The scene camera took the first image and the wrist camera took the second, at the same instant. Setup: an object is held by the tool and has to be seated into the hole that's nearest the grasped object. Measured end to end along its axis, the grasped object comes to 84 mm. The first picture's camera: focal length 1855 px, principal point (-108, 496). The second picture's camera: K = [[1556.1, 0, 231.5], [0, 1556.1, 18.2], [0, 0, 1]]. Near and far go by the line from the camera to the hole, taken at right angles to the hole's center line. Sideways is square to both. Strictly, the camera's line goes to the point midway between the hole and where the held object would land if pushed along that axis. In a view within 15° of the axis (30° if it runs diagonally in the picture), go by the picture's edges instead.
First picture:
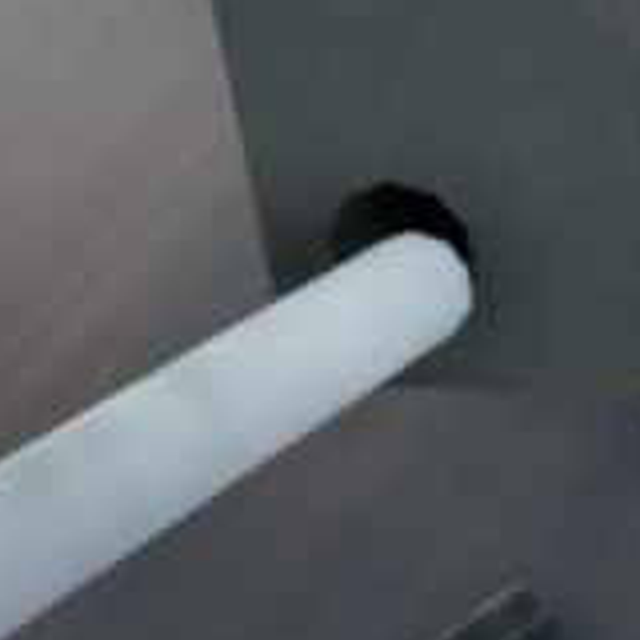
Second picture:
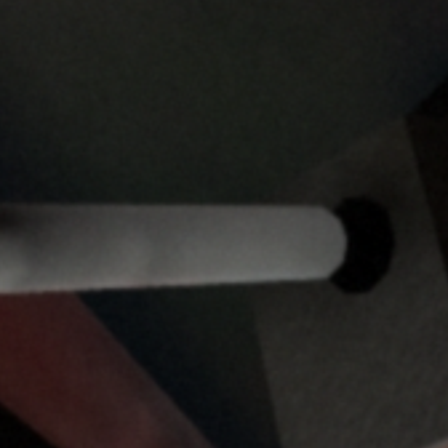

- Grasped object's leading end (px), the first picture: (423, 283)
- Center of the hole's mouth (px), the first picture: (399, 254)
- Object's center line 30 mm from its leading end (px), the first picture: (109, 479)
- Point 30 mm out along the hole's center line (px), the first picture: (131, 517)
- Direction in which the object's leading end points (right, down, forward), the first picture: [0.67, -0.38, 0.64]
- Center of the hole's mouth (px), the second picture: (356, 244)
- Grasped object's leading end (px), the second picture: (321, 242)
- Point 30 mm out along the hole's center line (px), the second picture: (92, 208)
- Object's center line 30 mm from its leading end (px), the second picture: (75, 247)
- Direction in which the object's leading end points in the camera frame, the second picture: [0.67, 0.10, 0.74]
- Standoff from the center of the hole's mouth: 2.0 mm
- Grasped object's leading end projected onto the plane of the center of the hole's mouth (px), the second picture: (337, 244)
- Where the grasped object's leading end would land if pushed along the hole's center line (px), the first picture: (438, 268)
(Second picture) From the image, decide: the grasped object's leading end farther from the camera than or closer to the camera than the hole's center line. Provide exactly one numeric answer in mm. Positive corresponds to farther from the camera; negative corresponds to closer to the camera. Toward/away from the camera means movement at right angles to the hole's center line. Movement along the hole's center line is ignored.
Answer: 2.4
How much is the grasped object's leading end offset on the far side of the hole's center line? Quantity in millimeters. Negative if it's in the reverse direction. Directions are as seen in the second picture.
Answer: 2.4
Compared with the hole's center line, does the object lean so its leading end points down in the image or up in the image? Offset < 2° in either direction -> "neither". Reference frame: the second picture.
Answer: Up
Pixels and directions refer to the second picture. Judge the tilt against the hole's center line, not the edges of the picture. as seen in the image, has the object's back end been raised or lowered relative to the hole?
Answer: it's been lowered.
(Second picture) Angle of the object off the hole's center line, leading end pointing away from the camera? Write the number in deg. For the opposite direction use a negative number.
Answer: 6
